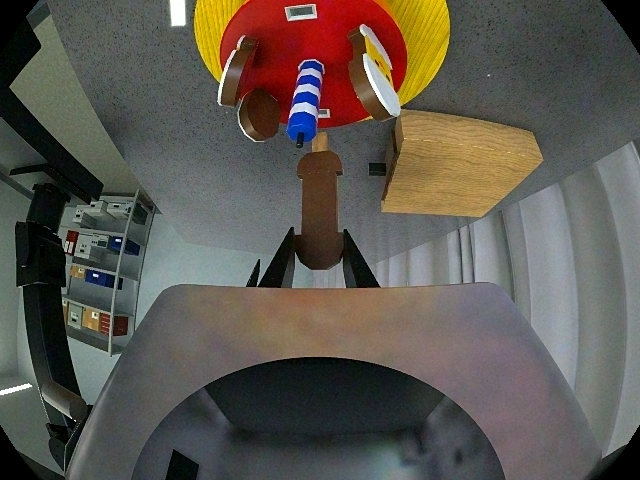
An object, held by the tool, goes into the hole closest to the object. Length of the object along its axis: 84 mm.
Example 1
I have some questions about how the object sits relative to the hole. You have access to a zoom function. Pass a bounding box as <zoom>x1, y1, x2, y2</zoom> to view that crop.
<zoom>270, 90, 370, 190</zoom>
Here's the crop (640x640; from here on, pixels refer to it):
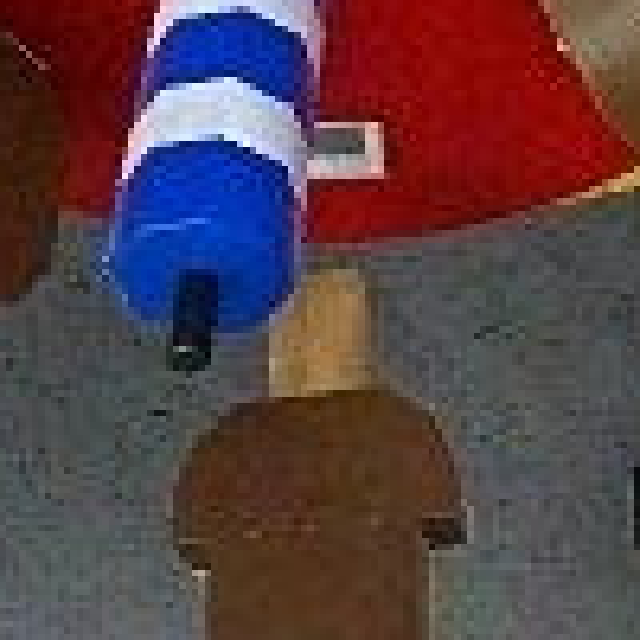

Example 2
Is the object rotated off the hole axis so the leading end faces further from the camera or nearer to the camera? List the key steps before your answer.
If it were straight, the object would be seen about 49° from end-on
It's seen about 56° from end-on
Its rear end leans 56 - 49 = 7° further from the camera, so its leading end points nearer to the camera
=> nearer

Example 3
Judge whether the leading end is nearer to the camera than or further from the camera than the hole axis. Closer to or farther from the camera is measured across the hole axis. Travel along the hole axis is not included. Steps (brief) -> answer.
Leading end at [320, 273], hole at [313, 151]
Gap along the axis ≈ 15.0 mm
Pushed straight in, it lands at [329, 168]
Its miss has a component of 15.0 px further from the camera
Scale that way ≈ 6.7 px/mm
Offset = 15.0 / 6.7 = 2.2 mm
=> further

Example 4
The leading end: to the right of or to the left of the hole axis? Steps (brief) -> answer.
Leading end at [320, 273], hole at [313, 151]
Gap along the axis ≈ 15.0 mm
Pushed straight in, it lands at [329, 168]
Its miss has a component of 17.1 px to the right
Scale that way ≈ 9.83 px/mm
Offset = 17.1 / 9.83 = 1.7 mm
=> right
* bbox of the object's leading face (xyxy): [278, 264, 362, 283]
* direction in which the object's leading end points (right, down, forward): [0.00, -0.98, 0.18]
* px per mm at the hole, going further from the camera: 6.8
